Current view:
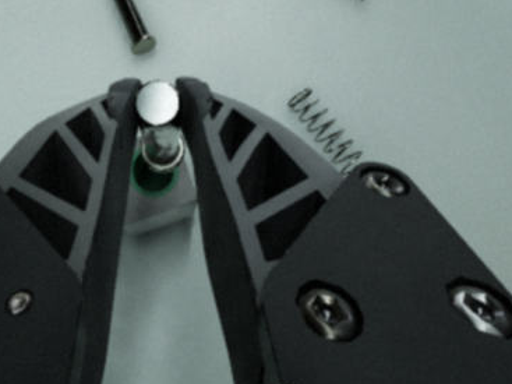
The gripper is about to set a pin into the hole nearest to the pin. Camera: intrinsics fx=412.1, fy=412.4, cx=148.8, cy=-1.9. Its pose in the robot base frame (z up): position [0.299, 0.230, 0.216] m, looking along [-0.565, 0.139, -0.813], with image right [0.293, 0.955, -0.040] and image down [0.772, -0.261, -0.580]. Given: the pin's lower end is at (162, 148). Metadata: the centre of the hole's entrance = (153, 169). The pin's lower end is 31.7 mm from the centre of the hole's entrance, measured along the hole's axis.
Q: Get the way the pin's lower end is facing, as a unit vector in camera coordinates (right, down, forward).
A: [0.05, 0.50, 0.86]

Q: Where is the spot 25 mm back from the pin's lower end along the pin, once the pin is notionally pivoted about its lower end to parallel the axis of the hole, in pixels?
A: (161, 126)

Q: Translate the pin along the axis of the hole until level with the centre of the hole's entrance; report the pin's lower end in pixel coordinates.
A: (163, 169)

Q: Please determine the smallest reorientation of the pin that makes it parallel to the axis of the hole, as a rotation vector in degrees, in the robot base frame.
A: [-2, -5, 0]

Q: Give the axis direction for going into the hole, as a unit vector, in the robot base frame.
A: [0.00, 0.00, -1.00]

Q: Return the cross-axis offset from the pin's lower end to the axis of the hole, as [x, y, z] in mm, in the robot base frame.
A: [-1.4, -4.1, 0.0]

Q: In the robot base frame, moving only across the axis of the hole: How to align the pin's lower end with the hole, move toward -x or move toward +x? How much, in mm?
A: 1.4 mm -x

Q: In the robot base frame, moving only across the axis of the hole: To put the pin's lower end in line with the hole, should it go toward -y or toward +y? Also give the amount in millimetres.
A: 4.1 mm -y

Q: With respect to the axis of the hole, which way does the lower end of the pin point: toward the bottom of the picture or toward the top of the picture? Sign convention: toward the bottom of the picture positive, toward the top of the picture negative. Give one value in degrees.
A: -5
